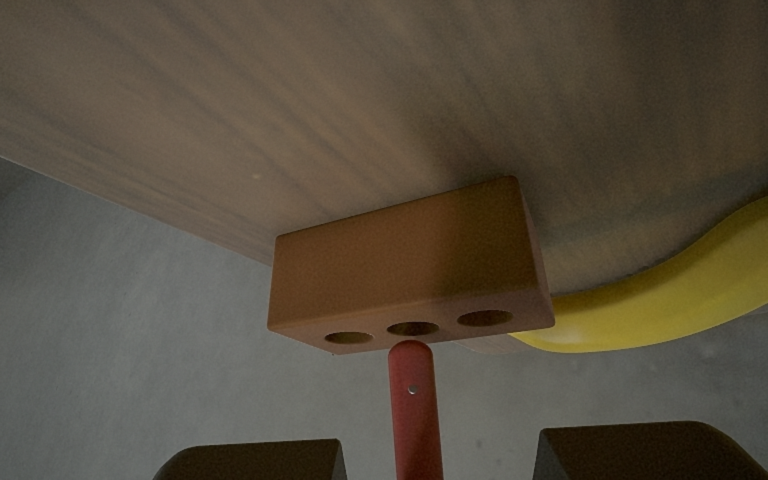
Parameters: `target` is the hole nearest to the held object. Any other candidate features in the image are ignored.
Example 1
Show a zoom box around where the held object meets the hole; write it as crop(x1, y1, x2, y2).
crop(290, 270, 500, 480)
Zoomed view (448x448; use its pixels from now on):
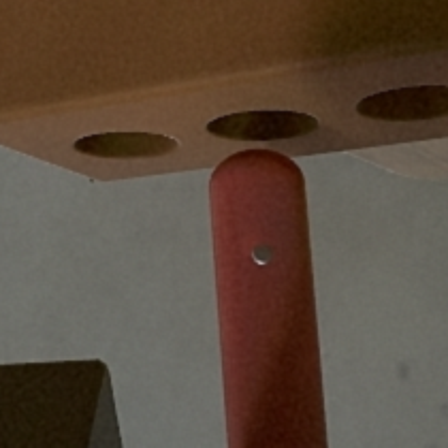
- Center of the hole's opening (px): (262, 125)
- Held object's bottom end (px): (254, 152)
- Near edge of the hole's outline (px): (261, 110)
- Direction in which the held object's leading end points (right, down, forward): [-0.05, -0.88, 0.47]
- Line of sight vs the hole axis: 75 deg
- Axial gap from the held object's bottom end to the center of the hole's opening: 5.1 mm
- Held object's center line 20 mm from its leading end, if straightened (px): (261, 272)
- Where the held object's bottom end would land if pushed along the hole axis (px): (252, 123)
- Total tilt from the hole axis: 2 deg
